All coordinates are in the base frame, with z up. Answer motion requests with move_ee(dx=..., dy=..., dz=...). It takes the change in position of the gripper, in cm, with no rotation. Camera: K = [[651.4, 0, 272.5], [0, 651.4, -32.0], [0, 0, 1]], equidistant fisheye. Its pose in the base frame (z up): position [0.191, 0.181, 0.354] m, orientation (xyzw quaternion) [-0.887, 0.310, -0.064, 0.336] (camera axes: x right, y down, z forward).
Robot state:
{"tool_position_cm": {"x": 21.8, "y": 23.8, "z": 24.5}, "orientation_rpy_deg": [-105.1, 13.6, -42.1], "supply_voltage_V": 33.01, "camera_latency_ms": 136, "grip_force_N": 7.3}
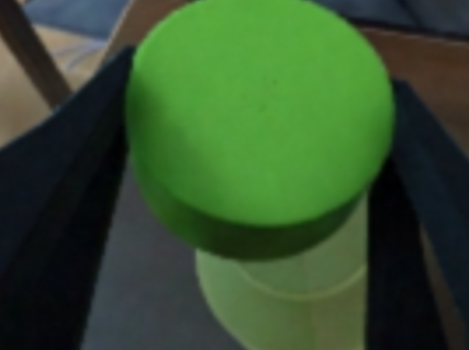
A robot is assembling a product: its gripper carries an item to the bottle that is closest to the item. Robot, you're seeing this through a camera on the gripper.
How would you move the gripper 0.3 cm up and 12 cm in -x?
move_ee(dx=-12.0, dy=0.0, dz=0.3)

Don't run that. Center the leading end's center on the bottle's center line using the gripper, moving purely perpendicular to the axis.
move_ee(dx=0.5, dy=-0.6, dz=0.0)
